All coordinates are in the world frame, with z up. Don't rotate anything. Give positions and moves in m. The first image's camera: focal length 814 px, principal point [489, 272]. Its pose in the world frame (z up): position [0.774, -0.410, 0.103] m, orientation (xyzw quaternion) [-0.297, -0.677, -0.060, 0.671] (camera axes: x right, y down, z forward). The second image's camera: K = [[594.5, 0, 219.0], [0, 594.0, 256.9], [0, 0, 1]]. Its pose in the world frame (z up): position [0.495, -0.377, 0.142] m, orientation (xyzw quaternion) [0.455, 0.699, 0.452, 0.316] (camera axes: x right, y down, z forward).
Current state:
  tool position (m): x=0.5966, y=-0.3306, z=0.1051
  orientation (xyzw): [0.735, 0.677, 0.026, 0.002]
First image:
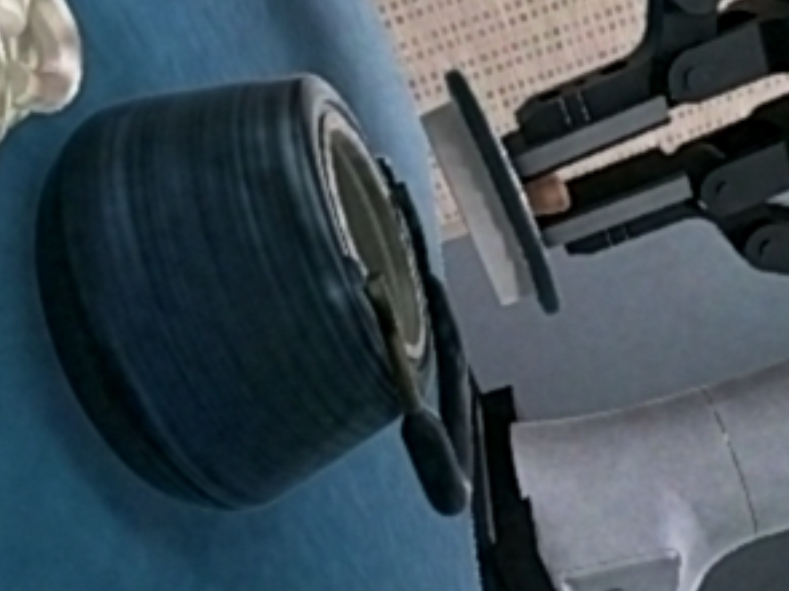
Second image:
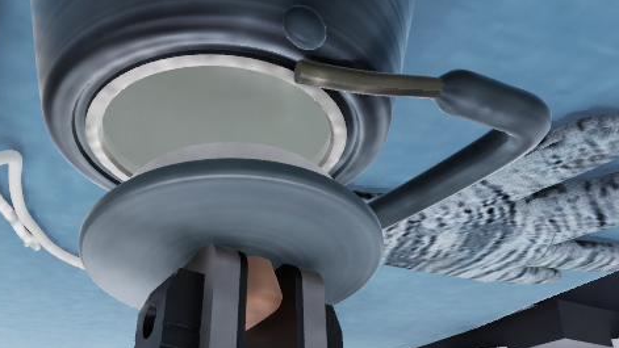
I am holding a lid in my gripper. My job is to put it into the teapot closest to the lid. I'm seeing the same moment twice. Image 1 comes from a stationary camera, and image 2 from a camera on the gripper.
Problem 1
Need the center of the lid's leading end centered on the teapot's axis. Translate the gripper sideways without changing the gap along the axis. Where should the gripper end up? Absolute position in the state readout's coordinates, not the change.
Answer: x=0.6001, y=-0.3333, z=0.1051
